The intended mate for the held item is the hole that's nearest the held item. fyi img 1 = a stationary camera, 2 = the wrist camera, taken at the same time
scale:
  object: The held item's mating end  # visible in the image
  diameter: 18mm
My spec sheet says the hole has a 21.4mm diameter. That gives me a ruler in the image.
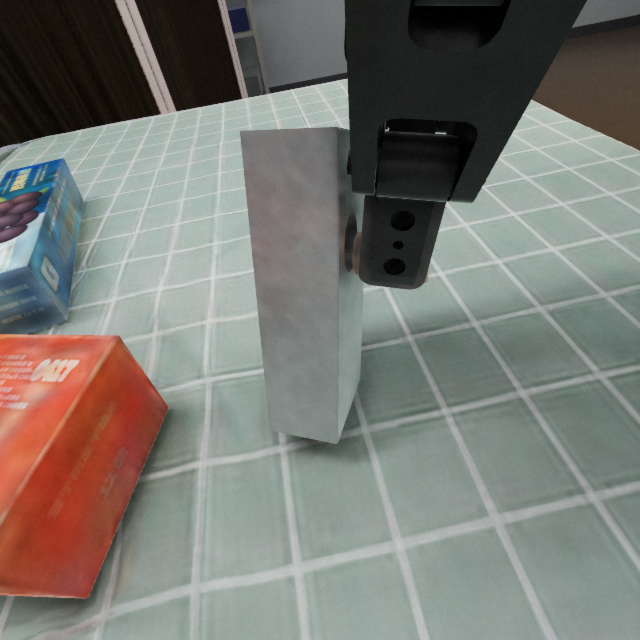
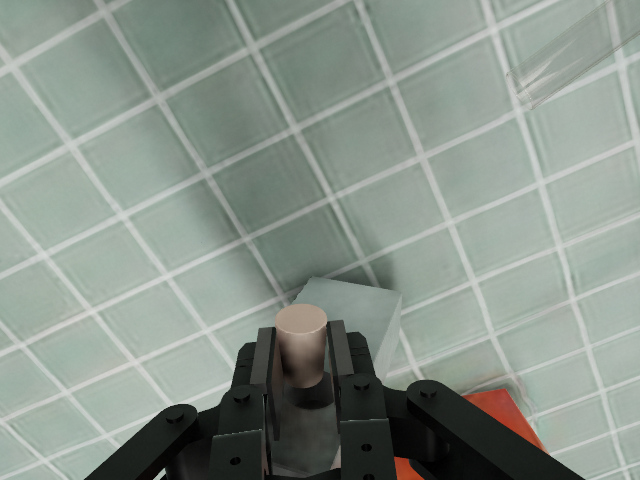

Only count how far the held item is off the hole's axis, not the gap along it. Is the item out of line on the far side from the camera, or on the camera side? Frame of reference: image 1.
On the far side from the camera, 6.7 mm.
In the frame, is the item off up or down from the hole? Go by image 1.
down
